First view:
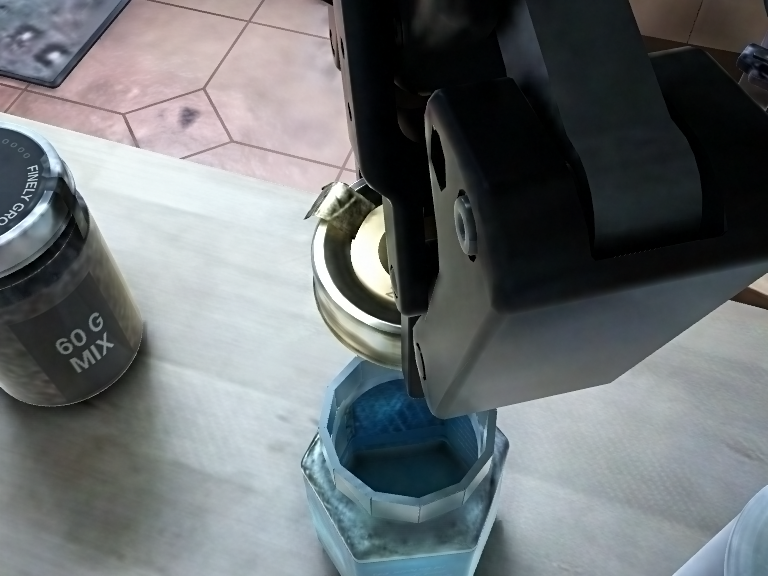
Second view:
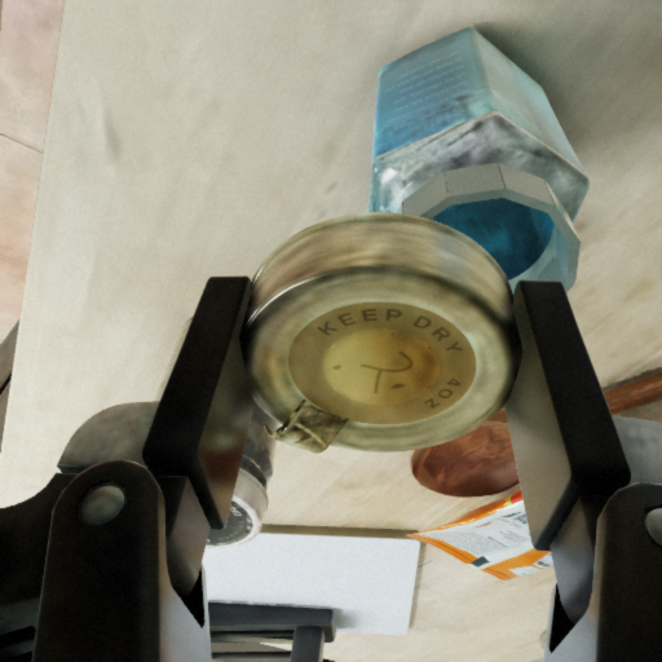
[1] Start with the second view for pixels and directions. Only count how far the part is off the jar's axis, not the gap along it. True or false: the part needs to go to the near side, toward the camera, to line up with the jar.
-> False

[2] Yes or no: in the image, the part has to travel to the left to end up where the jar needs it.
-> No

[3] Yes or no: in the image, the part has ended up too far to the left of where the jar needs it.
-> Yes
